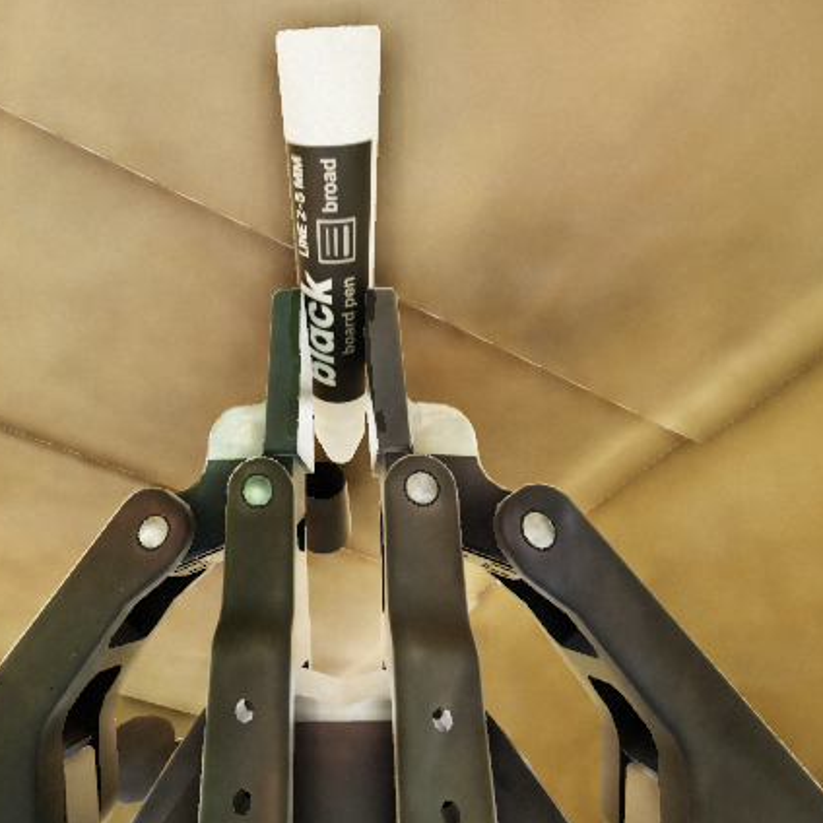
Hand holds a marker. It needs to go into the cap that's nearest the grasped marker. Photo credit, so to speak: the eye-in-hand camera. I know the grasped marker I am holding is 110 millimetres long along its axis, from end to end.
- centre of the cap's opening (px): (321, 480)
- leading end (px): (340, 452)
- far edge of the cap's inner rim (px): (321, 462)
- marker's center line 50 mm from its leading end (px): (336, 315)
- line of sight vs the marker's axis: 41 degrees
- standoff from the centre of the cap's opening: 8.2 mm
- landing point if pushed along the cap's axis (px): (340, 471)
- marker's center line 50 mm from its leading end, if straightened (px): (339, 309)
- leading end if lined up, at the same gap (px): (320, 461)
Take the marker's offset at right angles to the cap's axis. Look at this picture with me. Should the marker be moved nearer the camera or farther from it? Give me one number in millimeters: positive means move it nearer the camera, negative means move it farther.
+3.5 mm
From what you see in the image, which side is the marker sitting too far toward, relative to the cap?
The right
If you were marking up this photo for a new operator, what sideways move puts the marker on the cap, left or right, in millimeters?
Left, 6.0 mm
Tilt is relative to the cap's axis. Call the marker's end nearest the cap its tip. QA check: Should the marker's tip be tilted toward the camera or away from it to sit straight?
The tip should be tilted 4° toward the camera.
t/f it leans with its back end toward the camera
true
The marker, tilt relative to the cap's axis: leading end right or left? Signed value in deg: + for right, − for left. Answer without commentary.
1
